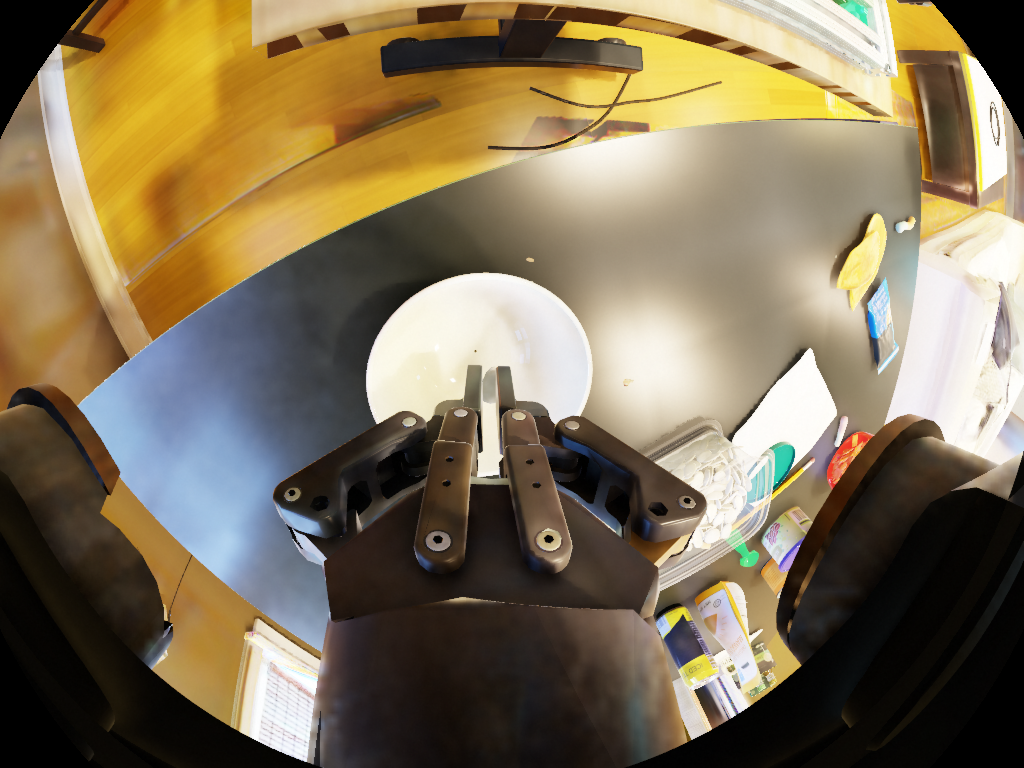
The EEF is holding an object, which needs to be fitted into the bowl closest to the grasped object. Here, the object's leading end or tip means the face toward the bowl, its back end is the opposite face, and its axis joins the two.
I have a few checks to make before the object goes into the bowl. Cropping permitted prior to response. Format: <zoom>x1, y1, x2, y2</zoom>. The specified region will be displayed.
<zoom>210, 120, 690, 600</zoom>
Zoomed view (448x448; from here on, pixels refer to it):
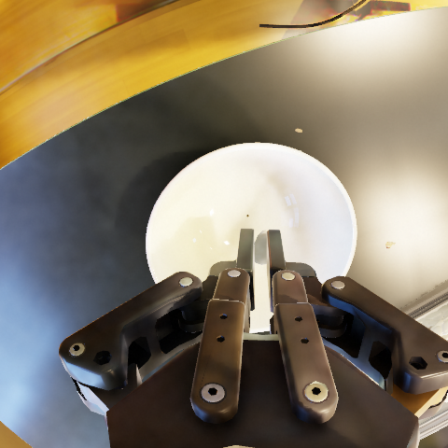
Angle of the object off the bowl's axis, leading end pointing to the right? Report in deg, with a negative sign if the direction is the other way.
5
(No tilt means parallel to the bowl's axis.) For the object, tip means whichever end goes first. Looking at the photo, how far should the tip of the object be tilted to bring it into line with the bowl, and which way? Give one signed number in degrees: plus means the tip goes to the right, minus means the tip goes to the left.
-5°
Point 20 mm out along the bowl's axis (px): (260, 271)
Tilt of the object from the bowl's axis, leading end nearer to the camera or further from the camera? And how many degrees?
Nearer, 3°
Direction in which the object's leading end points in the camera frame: [-0.13, -0.54, 0.83]
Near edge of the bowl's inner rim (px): (226, 153)
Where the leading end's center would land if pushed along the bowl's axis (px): (261, 238)
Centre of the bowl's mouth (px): (255, 251)
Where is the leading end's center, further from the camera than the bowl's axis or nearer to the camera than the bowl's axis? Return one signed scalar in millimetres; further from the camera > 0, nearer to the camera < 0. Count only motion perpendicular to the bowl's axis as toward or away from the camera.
-6
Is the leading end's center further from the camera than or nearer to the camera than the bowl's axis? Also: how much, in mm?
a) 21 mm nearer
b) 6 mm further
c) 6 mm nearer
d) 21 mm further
c
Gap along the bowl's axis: 8 mm
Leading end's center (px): (263, 246)
